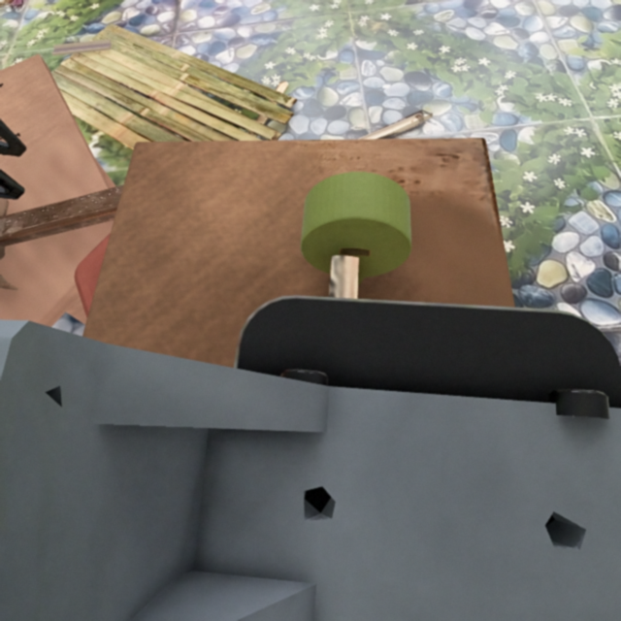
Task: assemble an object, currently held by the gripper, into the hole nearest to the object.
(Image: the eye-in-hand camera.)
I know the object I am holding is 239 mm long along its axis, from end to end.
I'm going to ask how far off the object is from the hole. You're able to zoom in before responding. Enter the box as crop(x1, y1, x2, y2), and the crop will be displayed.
crop(290, 210, 390, 310)
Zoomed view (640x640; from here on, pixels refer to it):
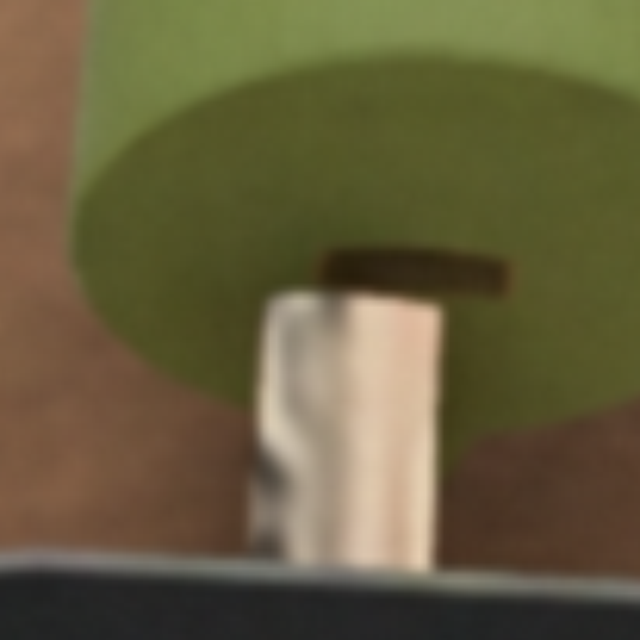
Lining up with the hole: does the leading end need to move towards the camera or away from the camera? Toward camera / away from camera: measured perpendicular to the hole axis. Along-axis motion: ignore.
Towards
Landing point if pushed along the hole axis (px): (353, 285)
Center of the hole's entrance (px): (416, 269)
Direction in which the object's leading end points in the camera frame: [0.07, -0.91, 0.40]
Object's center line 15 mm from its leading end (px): (343, 497)
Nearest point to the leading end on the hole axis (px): (415, 297)
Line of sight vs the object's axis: 59 degrees
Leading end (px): (352, 313)
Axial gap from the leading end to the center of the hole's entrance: 2 mm
